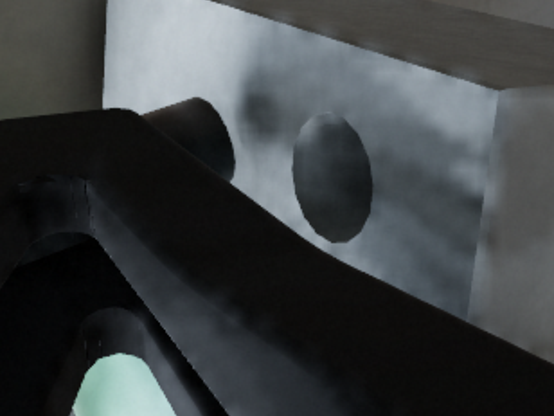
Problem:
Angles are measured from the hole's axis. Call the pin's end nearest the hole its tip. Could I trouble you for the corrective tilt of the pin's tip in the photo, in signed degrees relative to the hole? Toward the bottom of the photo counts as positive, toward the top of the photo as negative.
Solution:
+12°
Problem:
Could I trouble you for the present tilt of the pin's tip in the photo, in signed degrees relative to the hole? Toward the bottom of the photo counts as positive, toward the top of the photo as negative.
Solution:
-12°
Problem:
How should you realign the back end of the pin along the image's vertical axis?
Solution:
Tilt it up
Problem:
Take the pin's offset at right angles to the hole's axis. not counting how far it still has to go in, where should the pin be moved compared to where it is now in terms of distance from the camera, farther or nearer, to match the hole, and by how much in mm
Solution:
nearer, 13 mm
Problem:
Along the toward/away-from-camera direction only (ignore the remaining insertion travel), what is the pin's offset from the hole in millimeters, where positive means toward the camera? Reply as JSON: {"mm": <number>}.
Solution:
{"mm": -13}
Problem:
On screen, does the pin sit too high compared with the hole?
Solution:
Yes
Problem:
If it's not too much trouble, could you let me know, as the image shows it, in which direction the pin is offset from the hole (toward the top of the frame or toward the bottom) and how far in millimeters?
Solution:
Toward the top of the frame, 5 mm
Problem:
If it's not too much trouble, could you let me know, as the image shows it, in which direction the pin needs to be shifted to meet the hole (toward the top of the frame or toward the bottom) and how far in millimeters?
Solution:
Toward the bottom of the frame, 5 mm
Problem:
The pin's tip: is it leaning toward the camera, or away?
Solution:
toward
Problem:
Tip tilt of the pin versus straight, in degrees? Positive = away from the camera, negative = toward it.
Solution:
-7°
